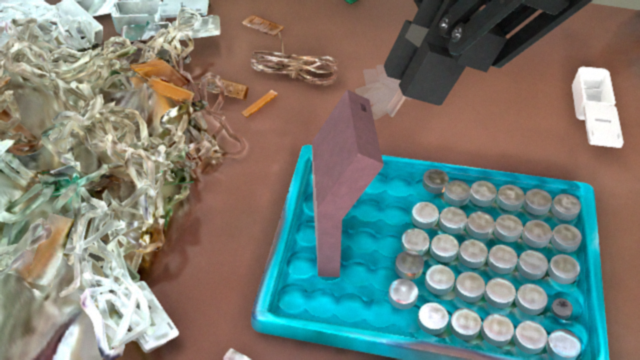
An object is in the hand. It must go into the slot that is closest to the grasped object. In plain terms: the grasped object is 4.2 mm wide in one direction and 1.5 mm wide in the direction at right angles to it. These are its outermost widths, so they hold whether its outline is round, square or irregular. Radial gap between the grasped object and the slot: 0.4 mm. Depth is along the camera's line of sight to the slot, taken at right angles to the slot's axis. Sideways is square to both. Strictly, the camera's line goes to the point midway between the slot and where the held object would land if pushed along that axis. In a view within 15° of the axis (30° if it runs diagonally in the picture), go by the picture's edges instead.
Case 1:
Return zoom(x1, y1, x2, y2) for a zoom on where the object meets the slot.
zoom(330, 60, 430, 160)
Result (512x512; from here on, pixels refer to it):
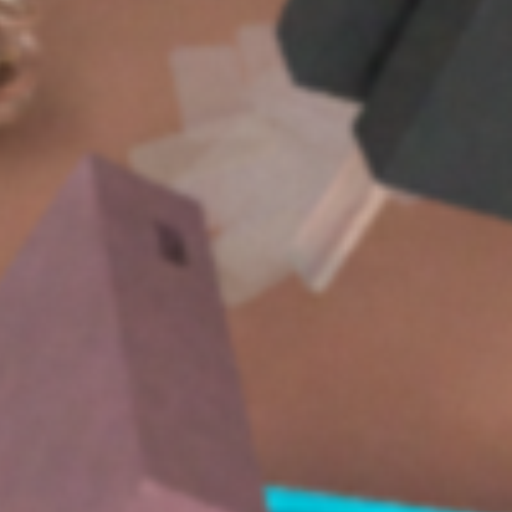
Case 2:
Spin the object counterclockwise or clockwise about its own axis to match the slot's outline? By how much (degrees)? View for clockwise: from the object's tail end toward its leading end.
Unclear from this view: somewhere between 45° clockwise and 4° clockwise. A closer look or another angle would help.
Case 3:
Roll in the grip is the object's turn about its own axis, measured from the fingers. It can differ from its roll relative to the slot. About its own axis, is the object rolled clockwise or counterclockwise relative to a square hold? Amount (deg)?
Hard to tell from this view: somewhere between 18° clockwise and 22° counterclockwise. I'd look again from closer, or from another side.
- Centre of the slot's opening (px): (171, 244)
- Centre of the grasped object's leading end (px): (303, 273)
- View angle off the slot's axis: 66°
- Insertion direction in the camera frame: [-0.49, 0.69, 0.53]
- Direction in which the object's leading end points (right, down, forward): [-0.45, 0.71, 0.54]
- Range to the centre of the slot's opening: 22.9 cm
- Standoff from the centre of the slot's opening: 4 mm
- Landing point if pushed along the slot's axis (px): (274, 313)
